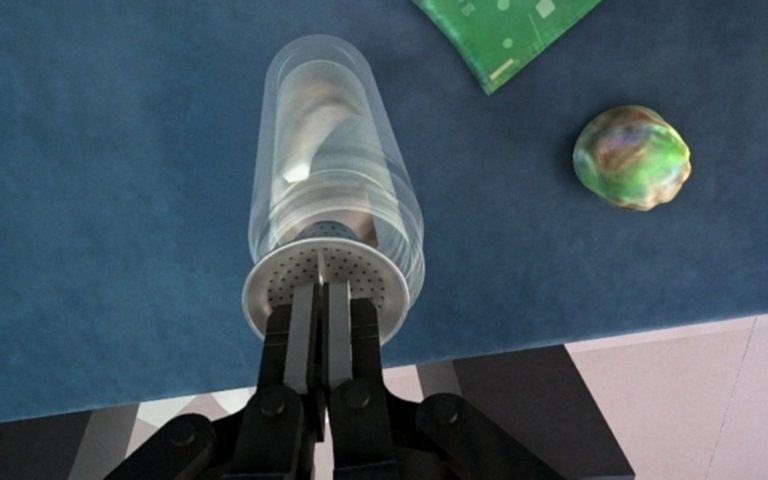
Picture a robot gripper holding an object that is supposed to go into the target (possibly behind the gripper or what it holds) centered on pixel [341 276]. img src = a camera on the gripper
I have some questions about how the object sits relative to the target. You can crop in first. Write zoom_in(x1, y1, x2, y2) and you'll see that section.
zoom_in(190, 70, 510, 390)
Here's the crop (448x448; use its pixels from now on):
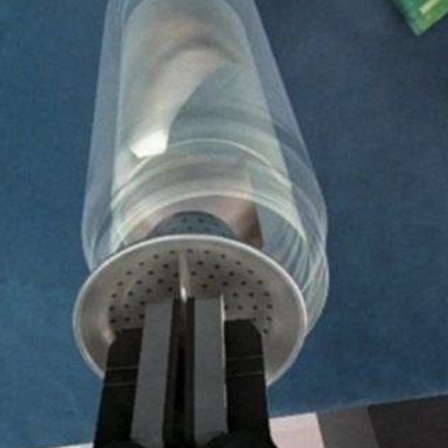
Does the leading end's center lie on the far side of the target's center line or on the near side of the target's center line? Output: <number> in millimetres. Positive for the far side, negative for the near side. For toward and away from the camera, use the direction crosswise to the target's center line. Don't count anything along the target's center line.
-13.3
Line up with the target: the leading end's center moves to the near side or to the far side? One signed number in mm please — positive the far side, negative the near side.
13.3
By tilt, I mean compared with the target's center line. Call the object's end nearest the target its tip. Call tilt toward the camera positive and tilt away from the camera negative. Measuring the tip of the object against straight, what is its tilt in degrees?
+5°
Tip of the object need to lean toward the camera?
No
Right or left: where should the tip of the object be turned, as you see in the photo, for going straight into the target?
left
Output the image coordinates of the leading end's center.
(192, 247)
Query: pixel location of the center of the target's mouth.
(212, 289)
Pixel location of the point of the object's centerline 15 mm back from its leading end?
(191, 290)
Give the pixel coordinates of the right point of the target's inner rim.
(316, 278)
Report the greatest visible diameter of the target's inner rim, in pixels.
211 px
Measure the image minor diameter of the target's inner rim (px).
174 px
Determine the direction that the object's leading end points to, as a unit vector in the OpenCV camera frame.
[-0.06, -0.59, 0.81]
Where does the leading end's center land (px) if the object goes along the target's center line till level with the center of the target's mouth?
(192, 241)
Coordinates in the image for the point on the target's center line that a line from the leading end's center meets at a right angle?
(213, 295)
